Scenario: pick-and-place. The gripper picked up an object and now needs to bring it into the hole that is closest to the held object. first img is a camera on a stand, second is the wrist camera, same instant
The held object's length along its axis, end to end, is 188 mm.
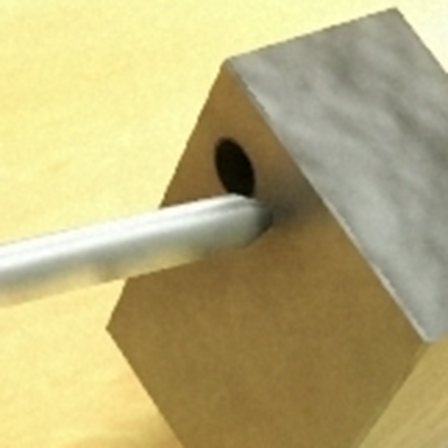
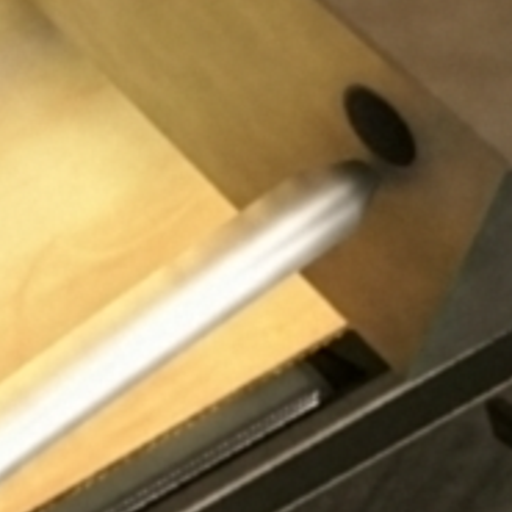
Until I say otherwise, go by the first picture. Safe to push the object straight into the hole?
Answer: Not yet. Swing the object's rear end 8° toward the bottom of the picture and 5° further from the camera, pivoting on its leading end. Shift the object 6.1 mm toward the top of the picture and 3.2 mm further from the camera. Then slide it straight in.
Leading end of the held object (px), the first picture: [265, 215]
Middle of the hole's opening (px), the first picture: [234, 170]
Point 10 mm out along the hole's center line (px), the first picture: [161, 196]
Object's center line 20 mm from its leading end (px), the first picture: [113, 247]
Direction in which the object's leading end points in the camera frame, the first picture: [0.68, -0.14, 0.72]
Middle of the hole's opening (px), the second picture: [380, 128]
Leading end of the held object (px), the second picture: [364, 173]
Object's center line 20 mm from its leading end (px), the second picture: [165, 313]
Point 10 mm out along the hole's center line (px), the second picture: [262, 194]
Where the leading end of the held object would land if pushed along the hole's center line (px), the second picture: [368, 171]
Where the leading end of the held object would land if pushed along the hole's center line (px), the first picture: [267, 214]

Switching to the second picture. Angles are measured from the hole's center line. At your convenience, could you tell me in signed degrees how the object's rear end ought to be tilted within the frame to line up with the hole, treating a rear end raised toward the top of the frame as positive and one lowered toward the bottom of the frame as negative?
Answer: +6°

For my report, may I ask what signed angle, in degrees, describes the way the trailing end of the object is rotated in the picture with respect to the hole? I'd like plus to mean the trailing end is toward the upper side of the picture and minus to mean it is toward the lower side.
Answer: -6°
